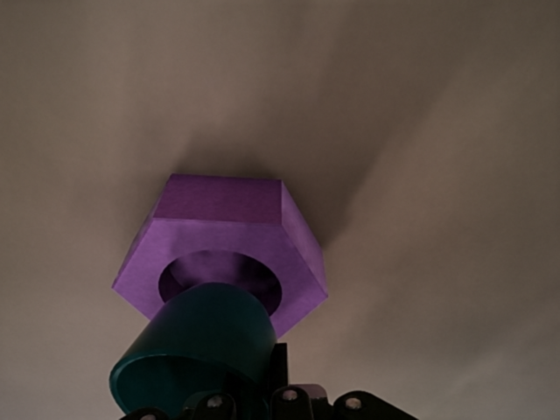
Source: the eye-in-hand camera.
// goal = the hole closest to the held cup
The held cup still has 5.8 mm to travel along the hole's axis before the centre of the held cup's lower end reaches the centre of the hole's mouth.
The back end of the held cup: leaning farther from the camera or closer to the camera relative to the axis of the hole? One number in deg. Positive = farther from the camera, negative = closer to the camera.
-5
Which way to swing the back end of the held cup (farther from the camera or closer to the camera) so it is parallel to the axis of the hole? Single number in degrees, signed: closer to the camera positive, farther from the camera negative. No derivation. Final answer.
-5
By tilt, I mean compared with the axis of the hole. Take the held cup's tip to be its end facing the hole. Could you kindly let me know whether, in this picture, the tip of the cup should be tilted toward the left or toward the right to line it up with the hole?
The tip should be tilted toward the left.
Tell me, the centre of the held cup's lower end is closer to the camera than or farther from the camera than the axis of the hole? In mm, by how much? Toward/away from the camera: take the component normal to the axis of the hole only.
9.4 mm farther
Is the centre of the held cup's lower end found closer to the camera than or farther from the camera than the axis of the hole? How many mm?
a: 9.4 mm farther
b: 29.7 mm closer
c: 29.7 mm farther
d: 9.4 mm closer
a
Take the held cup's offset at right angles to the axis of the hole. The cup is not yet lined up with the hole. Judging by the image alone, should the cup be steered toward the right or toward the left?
Toward the left
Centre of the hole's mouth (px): (220, 293)
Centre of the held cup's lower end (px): (224, 316)
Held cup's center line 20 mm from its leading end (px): (211, 352)
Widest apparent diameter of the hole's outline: 124 px
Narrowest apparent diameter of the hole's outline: 79 px
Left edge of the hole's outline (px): (158, 286)
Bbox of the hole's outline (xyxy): [158, 250, 281, 329]
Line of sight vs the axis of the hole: 52°
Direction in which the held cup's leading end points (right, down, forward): [0.14, -0.52, 0.84]
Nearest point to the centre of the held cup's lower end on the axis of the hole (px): (219, 303)
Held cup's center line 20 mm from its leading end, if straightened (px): (218, 355)
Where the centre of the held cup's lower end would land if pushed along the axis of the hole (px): (225, 306)
